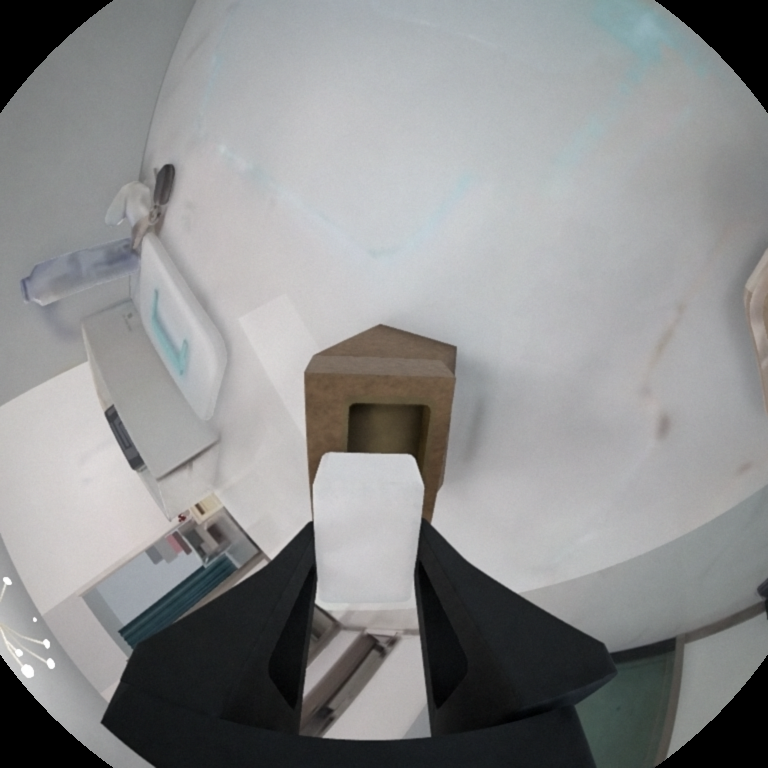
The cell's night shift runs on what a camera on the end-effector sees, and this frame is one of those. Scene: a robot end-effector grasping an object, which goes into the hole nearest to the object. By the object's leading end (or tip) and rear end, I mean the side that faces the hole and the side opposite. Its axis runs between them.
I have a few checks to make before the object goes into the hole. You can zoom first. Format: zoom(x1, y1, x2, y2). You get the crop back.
zoom(240, 340, 510, 610)
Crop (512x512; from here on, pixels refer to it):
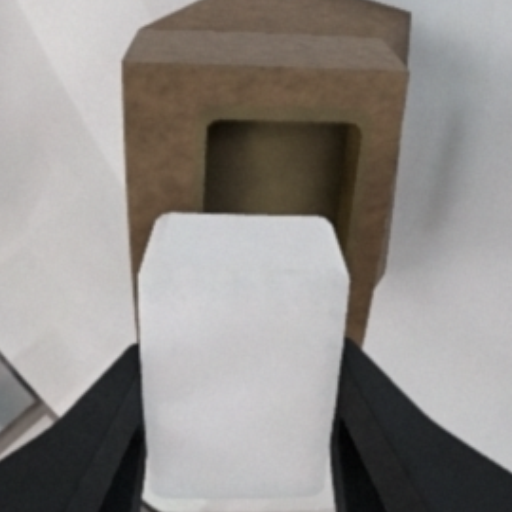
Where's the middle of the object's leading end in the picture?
(237, 333)
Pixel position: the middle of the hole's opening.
(274, 228)
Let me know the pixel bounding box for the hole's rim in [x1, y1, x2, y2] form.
[199, 118, 363, 314]
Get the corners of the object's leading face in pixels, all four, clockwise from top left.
(150, 209), (331, 213), (312, 428), (160, 425)
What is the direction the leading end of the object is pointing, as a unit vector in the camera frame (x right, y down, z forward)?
[-0.05, -0.18, 0.98]
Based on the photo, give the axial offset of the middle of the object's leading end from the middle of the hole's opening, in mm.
31.4 mm
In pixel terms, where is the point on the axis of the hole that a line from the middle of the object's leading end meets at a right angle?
(286, 314)
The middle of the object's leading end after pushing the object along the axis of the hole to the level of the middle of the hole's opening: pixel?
(234, 245)
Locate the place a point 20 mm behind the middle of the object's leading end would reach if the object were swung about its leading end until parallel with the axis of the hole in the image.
(241, 408)
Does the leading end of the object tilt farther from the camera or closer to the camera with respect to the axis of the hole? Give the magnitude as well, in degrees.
Farther, 9°
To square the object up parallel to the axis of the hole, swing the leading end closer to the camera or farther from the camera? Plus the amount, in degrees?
Closer, 9°
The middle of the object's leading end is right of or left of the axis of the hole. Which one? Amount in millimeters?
Left, 10.0 mm
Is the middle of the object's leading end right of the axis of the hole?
No
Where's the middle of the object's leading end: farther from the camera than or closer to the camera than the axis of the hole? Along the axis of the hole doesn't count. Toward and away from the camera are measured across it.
Farther
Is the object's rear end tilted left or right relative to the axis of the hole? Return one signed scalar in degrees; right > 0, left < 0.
-1
